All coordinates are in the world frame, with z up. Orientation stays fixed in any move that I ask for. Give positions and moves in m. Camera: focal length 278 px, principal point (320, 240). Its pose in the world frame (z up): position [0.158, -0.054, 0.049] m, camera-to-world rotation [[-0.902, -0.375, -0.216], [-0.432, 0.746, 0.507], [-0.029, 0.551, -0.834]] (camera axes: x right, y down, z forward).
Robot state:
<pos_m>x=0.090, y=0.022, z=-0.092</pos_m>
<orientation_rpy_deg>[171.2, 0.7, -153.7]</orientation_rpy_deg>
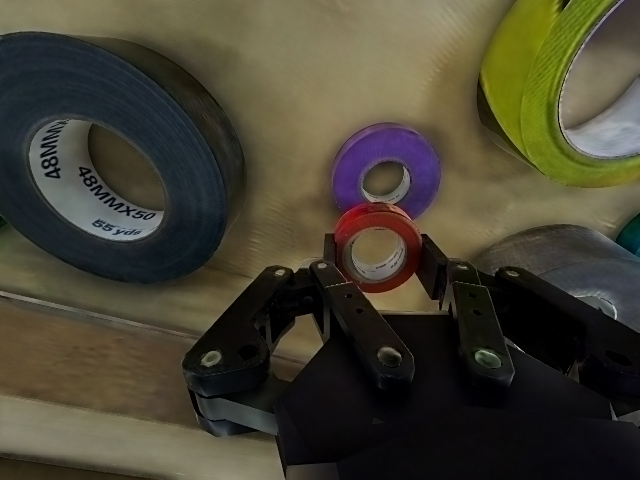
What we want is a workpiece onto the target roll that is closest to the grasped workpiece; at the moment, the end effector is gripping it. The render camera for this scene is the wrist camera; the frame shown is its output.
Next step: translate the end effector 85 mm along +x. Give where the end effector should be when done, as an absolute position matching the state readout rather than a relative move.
x=0.175, y=0.022, z=-0.092

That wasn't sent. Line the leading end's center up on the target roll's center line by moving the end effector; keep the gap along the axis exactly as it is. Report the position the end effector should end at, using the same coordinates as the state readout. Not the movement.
x=0.089, y=-0.003, z=-0.092
